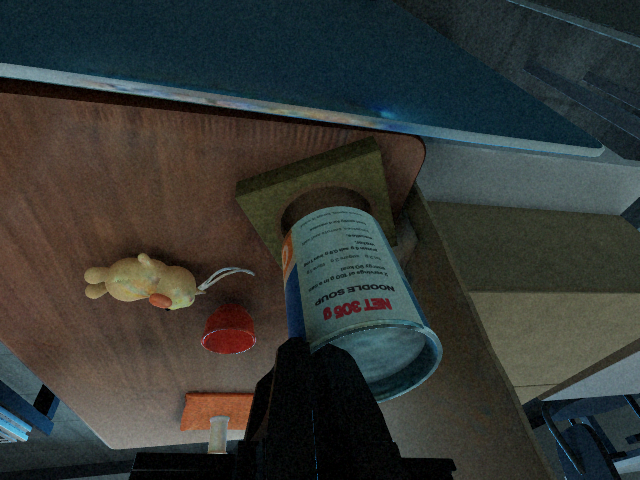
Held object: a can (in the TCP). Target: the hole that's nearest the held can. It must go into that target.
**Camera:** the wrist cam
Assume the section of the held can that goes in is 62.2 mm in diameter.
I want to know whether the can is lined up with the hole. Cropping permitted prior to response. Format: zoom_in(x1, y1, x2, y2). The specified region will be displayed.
zoom_in(180, 80, 520, 420)
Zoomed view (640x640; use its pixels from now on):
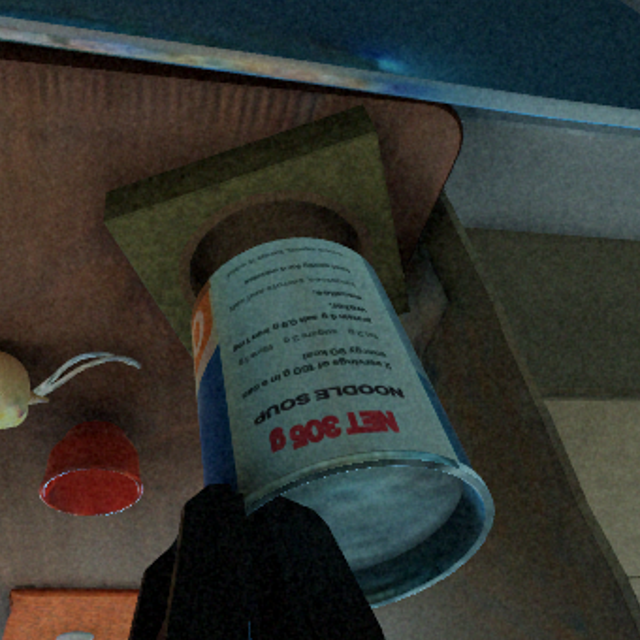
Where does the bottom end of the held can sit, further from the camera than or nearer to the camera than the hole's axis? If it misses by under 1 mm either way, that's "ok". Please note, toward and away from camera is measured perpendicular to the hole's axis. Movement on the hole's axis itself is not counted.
Nearer
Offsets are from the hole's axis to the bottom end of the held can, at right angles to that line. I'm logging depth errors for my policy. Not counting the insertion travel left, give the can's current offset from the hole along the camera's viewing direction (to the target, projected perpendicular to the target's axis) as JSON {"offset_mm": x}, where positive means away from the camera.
{"offset_mm": -6}
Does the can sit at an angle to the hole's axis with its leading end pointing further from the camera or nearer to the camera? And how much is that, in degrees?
6° further
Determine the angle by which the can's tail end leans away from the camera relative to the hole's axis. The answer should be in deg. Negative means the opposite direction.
-6
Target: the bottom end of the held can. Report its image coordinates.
x=288, y=319
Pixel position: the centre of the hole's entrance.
x=277, y=272
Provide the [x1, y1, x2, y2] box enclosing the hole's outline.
[189, 200, 363, 330]
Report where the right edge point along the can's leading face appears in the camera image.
x=383, y=296
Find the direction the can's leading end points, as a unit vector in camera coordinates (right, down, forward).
[-0.15, -0.62, 0.77]
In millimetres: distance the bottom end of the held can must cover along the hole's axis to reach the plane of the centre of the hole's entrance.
29 mm
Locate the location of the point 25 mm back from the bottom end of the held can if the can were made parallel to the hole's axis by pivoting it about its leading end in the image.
x=301, y=381
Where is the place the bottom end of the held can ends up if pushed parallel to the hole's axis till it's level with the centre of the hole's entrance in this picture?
x=276, y=260
